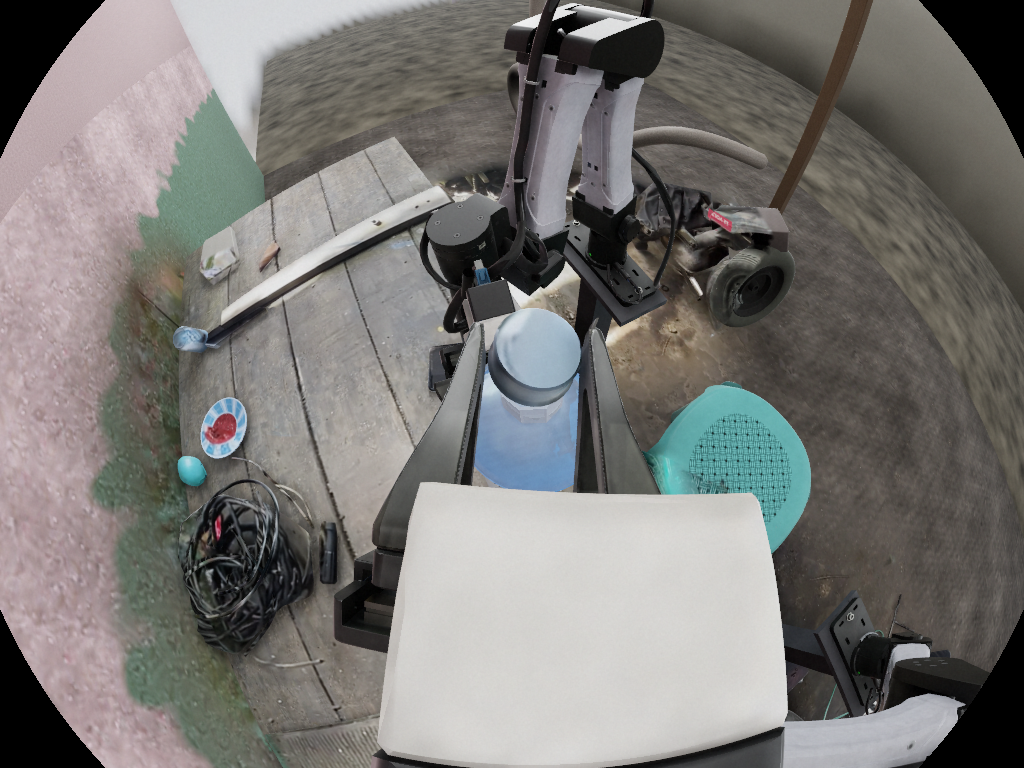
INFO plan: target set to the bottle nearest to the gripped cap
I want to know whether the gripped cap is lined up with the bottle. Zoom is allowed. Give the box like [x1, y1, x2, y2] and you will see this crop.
[460, 290, 620, 450]
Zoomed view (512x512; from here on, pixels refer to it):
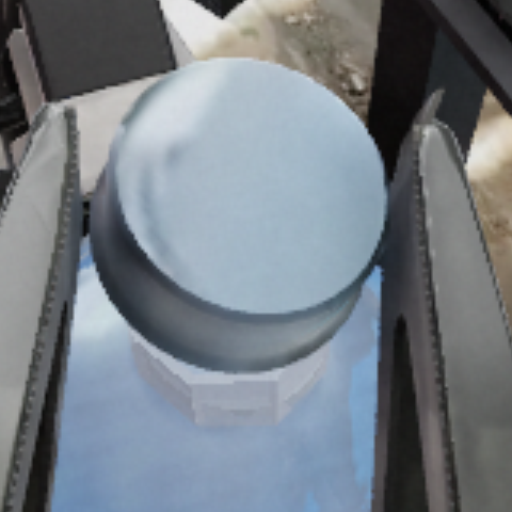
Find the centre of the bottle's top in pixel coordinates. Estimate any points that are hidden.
(228, 286)
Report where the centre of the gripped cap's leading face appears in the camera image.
(228, 238)
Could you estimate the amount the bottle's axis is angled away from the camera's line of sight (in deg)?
25 deg
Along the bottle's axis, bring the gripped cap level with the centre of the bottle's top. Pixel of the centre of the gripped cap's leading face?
(231, 286)
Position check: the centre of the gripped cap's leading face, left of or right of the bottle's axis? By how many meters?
0.000 m
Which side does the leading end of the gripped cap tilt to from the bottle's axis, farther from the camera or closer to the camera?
farther
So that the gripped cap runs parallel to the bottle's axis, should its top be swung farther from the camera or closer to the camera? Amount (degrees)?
farther, 10 deg
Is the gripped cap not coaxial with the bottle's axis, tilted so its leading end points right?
no
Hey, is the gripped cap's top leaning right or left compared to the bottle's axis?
right
